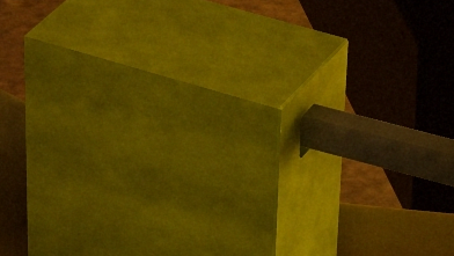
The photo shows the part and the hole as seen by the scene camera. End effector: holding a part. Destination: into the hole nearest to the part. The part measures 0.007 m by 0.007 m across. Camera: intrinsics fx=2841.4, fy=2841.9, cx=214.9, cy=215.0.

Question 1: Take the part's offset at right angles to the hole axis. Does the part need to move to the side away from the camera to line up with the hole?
Yes
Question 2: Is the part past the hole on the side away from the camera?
No
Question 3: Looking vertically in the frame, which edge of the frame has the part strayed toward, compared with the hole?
The top edge
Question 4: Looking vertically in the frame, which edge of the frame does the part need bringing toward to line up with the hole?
The bottom edge
